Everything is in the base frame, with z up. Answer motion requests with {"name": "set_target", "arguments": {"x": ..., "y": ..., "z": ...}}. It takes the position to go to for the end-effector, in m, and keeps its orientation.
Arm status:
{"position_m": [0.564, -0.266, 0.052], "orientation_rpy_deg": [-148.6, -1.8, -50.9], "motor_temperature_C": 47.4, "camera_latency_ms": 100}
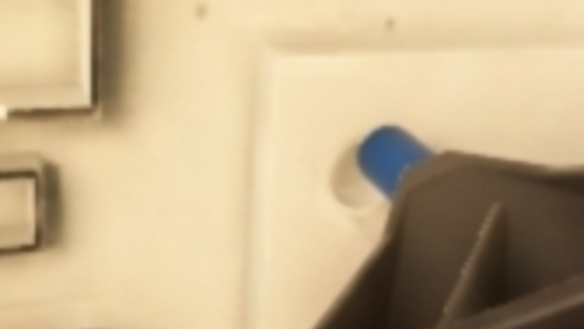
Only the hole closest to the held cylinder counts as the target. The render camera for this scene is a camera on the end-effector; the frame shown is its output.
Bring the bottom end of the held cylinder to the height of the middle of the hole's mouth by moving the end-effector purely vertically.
{"name": "set_target", "arguments": {"x": 0.564, "y": -0.266, "z": 0.050}}
